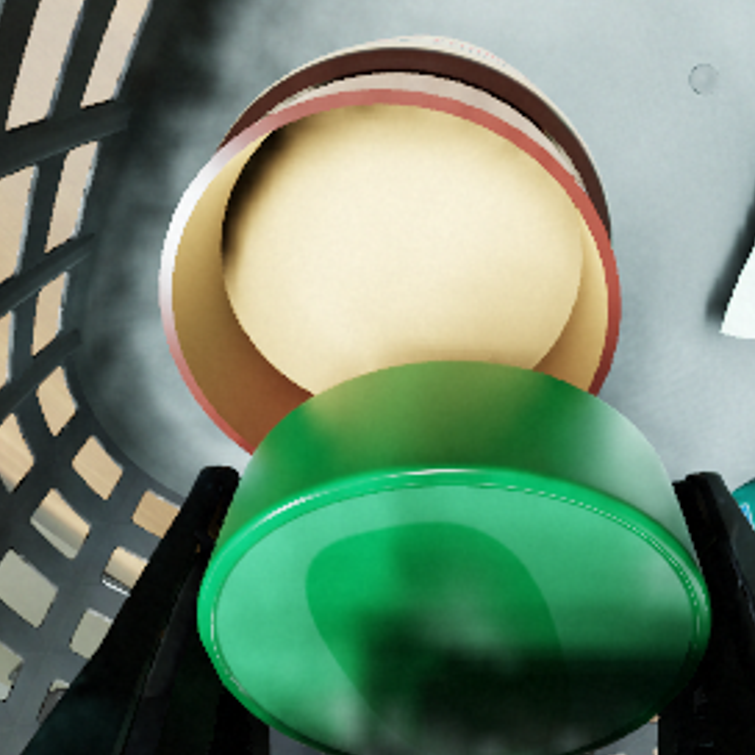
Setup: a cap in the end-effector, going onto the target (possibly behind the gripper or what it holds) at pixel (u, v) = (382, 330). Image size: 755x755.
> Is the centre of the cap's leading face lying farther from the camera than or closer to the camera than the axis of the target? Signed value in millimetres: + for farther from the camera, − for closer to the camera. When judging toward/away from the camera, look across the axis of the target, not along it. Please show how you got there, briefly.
Leading end at (455, 560), target at (382, 330)
Gap along the axis ≈ 6.9 mm
Pushed straight on, it lands at (455, 527)
Its miss has a component of 188.9 px farther from the camera
Scale that way ≈ 5.59 px/mm
Offset = 188.9 / 5.59 = 33.8 mm
Answer: 33.8
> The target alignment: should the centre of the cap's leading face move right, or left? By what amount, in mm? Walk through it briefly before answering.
Leading end at (455, 560), target at (382, 330)
Gap along the axis ≈ 6.9 mm
Pushed straight on, it lands at (455, 527)
Its miss has a component of 89.0 px right
Scale that way ≈ 7.19 px/mm
Offset = 89.0 / 7.19 = 12.4 mm
Answer: Left, 12.4 mm
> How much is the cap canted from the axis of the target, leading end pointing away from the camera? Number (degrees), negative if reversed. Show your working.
Leading end at (455, 560)
20 mm back along its center line: (453, 671)
If it were straight, that would be at (452, 677)
The difference has a component of 5.4 px closer to the camera
At about 3.83 px/mm, that's 5.4 / 3.83 = 1.4 mm
Its tail end leans asin(1.4 / 20) = 4° that way, so its leading end points farther from the camera
Answer: 4
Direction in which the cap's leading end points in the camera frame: [0.02, -0.57, 0.82]
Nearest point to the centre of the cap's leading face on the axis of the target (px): (375, 359)
